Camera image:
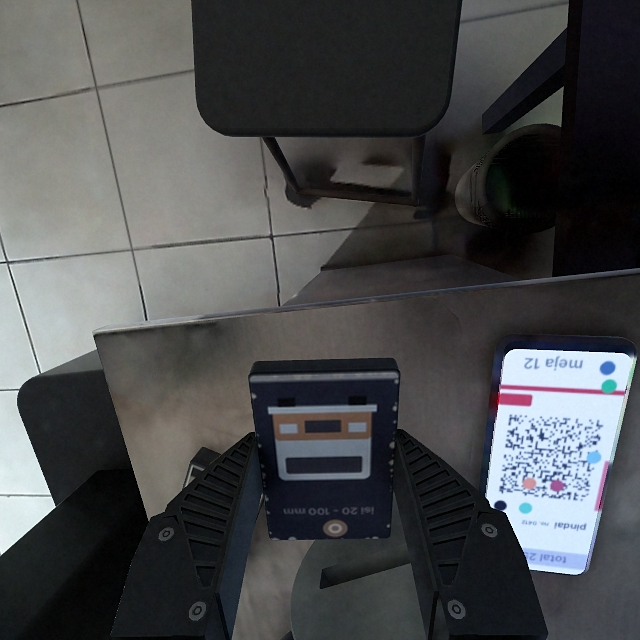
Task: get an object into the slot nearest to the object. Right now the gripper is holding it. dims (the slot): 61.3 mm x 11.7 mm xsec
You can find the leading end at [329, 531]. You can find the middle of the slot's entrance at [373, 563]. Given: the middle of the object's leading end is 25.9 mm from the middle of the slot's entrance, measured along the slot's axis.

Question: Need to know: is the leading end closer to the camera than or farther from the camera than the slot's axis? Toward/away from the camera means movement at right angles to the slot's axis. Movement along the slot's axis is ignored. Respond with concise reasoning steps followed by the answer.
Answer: Leading end at [329, 531], slot at [373, 563]
Gap along the axis ≈ 25.9 mm
Pushed straight in, it lands at [353, 571]
Its miss has a component of 6.7 px farther from the camera
Scale that way ≈ 1.54 px/mm
Offset = 6.7 / 1.54 = 4.4 mm
=> farther
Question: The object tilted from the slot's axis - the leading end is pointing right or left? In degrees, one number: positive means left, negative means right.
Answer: 20
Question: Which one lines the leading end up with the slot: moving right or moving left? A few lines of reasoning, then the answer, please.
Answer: Leading end at [329, 531], slot at [373, 563]
Gap along the axis ≈ 25.9 mm
Pushed straight in, it lands at [353, 571]
Its miss has a component of 20.7 px left
Scale that way ≈ 2.06 px/mm
Offset = 20.7 / 2.06 = 10.0 mm
=> right
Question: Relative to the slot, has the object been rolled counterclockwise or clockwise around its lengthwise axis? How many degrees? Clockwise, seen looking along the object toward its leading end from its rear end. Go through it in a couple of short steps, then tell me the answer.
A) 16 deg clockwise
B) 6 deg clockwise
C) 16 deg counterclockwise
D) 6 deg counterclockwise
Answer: Across its leading end, its midline runs from [270, 532] to [388, 530]
Matched to the slot, that would run from [271, 527] to [389, 536]
So it's rolled about 6° counterclockwise
=> D
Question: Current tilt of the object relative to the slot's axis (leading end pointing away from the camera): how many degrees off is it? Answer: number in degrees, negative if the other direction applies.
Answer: 22
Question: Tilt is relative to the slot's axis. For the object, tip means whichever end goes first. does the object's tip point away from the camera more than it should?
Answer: yes
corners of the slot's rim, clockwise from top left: [322, 569], [428, 536], [432, 556], [318, 589]
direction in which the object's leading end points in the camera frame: [0.03, 0.92, 0.39]
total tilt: 29 deg
